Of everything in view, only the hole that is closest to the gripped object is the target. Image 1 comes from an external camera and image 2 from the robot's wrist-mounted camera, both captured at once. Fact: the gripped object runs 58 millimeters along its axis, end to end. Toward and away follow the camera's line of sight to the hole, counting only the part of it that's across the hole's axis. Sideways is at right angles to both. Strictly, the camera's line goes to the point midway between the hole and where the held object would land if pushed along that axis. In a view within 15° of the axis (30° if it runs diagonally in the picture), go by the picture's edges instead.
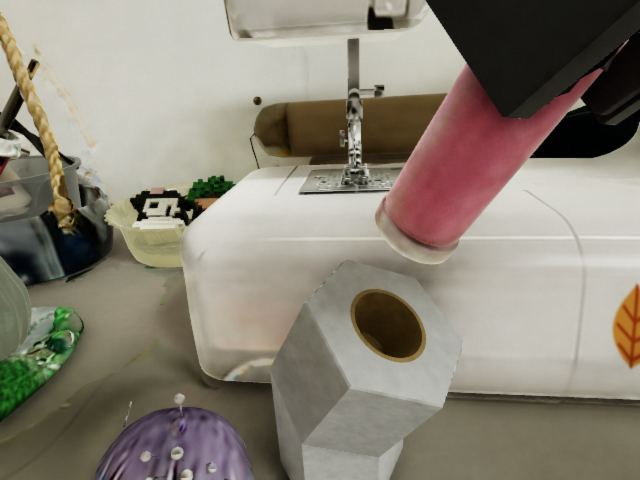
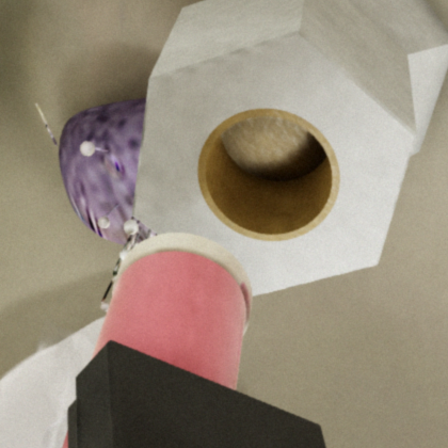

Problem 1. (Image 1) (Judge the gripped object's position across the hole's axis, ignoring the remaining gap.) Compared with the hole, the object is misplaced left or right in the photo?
Left
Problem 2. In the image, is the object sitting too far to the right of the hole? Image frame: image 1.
No
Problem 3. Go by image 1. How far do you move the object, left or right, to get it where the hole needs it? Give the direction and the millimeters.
9.4 mm right
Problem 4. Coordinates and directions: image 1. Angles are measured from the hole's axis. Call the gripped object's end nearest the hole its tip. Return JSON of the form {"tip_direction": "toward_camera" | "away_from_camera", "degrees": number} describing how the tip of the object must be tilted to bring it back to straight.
{"tip_direction": "toward_camera", "degrees": 2}
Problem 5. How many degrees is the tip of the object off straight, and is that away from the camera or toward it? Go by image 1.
2°, away from the camera
